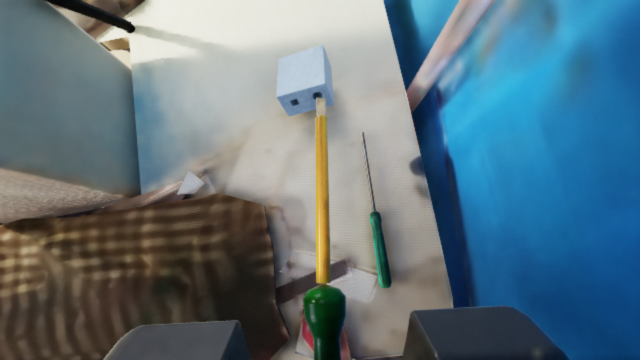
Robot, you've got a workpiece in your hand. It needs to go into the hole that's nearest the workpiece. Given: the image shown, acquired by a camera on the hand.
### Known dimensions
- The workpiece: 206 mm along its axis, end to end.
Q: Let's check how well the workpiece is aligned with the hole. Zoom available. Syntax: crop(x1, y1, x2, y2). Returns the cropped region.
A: crop(280, 50, 380, 150)
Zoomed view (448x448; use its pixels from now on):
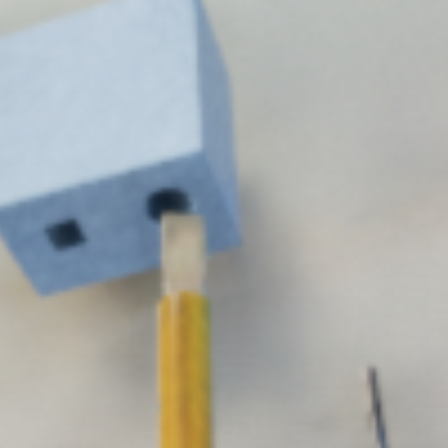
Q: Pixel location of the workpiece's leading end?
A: [183, 215]
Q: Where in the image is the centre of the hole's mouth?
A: [170, 207]
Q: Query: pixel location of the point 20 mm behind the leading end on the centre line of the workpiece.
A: [188, 334]
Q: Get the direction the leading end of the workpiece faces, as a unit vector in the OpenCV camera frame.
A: [-0.03, -0.94, 0.33]
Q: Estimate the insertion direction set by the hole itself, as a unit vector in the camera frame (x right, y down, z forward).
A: [-0.03, -0.88, 0.48]
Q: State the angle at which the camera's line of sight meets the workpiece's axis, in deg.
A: 54
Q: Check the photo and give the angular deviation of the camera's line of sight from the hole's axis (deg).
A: 45
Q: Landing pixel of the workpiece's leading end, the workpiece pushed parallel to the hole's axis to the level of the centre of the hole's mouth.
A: [182, 190]
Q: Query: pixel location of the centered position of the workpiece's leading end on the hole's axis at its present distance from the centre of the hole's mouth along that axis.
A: [171, 231]
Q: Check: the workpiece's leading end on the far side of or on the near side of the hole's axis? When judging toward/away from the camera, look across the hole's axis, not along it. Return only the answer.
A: near side
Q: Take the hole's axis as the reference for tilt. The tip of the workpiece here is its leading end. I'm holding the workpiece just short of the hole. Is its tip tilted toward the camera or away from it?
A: Toward the camera.
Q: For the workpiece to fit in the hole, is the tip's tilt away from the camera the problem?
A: No
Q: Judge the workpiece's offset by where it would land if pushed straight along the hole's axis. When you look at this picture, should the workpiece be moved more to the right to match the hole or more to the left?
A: left
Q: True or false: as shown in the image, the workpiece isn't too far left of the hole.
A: True
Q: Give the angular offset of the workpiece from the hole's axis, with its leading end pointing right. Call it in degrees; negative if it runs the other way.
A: 0
